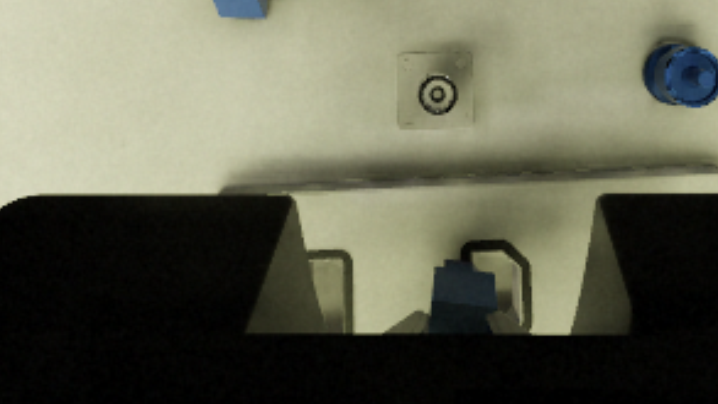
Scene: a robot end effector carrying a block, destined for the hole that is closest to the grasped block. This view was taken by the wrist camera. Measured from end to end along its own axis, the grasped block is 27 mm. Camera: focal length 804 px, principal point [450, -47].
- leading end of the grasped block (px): [459, 299]
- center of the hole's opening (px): [496, 296]
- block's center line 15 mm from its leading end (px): [458, 331]
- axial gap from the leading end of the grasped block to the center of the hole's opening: 3 mm
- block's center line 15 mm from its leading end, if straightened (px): [464, 323]
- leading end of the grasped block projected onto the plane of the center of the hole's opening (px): [458, 294]
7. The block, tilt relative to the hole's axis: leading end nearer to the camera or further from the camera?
nearer
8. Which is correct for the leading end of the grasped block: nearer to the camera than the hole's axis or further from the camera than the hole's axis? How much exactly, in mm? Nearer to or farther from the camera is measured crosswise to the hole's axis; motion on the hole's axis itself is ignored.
nearer, 3 mm
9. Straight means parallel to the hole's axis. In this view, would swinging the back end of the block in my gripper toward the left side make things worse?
Yes
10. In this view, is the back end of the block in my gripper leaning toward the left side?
Yes
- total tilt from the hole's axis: 7.1°
